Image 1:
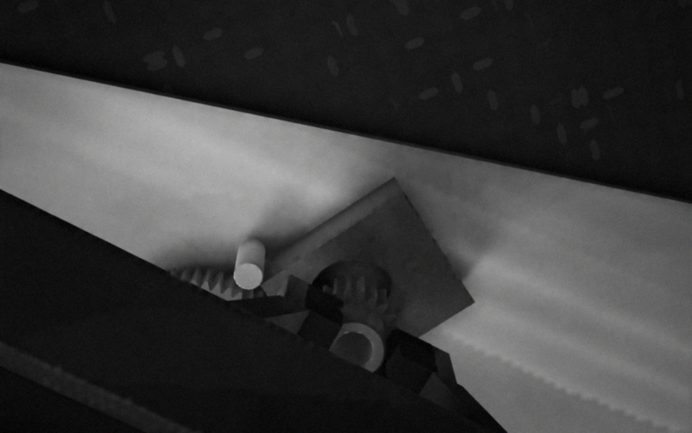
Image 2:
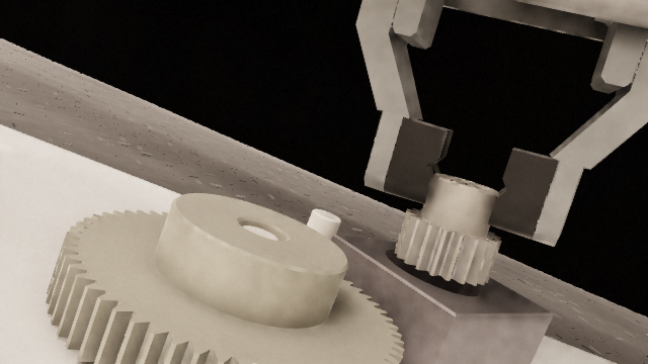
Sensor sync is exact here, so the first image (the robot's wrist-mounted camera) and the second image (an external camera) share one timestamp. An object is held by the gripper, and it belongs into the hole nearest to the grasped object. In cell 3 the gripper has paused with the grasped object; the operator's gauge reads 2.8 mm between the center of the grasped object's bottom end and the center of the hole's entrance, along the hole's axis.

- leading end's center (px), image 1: (353, 315)
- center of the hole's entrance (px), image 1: (352, 301)
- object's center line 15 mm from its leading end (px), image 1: (352, 340)
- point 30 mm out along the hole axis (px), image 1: (364, 354)
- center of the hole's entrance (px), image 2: (432, 271)
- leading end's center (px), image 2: (440, 265)
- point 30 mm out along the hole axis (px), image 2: (481, 156)
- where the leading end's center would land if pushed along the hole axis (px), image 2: (435, 276)
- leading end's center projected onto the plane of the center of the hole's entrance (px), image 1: (352, 311)

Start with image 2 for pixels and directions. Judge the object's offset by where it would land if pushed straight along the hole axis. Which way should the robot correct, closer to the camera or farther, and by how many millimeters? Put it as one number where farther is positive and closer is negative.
+2.7 mm

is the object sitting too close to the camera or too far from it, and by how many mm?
too close to the camera, 2.7 mm

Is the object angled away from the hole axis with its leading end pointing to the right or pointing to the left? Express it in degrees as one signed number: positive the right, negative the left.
5

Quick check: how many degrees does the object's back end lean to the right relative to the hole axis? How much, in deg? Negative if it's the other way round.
-5

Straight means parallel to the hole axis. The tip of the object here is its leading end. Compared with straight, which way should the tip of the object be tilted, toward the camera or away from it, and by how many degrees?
Toward the camera, 2°

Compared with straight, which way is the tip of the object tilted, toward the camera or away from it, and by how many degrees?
Away from the camera, 2°
